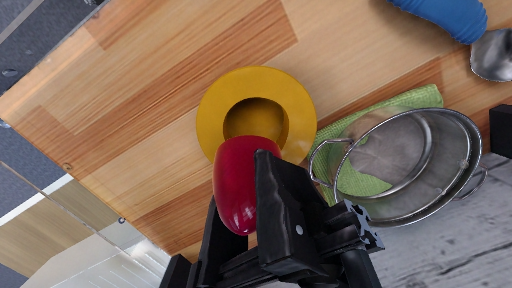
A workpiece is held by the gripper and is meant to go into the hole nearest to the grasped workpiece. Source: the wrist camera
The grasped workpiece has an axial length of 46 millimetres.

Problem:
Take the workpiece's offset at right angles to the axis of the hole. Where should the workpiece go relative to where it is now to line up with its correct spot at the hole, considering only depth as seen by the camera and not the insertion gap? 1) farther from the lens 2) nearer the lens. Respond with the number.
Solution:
2

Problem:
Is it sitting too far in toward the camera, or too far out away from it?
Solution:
Too far out away from it

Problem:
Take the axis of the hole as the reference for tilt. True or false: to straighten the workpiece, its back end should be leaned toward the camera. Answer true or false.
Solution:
true
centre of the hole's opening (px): (257, 131)
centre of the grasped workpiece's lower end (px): (249, 159)
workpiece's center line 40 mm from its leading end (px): (250, 225)
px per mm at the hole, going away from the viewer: 1.5
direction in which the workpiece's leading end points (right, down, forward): [-0.05, -0.69, 0.72]
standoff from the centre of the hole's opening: 8 mm
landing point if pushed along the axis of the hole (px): (249, 154)
